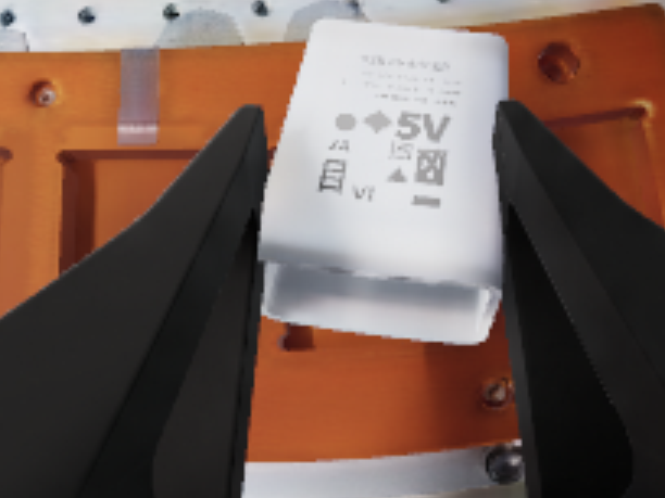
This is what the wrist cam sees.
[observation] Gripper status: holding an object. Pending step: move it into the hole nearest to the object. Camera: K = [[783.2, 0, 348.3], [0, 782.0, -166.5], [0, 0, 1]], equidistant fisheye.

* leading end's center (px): (390, 210)
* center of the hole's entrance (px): (361, 241)
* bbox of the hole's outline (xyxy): [267, 132, 462, 352]
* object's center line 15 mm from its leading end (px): (392, 163)
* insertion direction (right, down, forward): [0.02, 0.61, 0.79]
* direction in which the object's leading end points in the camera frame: [0.02, 0.84, 0.55]
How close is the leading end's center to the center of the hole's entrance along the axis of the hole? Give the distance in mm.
Can't tell exactly from nearly end-on: about 26 to 45 mm. A side view would settle it.
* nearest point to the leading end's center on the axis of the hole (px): (360, 210)
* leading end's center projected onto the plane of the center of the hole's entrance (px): (384, 241)
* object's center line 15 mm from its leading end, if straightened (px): (393, 193)
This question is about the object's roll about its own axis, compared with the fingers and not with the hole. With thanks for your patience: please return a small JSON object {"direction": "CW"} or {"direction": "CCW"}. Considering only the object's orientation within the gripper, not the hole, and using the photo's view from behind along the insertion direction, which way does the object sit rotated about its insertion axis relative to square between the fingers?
{"direction": "CW"}
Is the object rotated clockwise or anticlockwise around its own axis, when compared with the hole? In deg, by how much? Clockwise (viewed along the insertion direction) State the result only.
13° clockwise
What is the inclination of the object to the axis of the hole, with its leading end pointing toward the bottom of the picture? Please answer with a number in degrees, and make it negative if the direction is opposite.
19
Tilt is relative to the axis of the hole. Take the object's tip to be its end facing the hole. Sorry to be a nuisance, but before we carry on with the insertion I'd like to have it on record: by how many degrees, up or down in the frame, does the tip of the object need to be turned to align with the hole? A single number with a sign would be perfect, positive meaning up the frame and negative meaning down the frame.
+19°
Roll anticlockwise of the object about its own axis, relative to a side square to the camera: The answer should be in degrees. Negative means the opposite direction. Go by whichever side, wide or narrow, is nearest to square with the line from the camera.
-5
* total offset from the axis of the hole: 4.9 mm
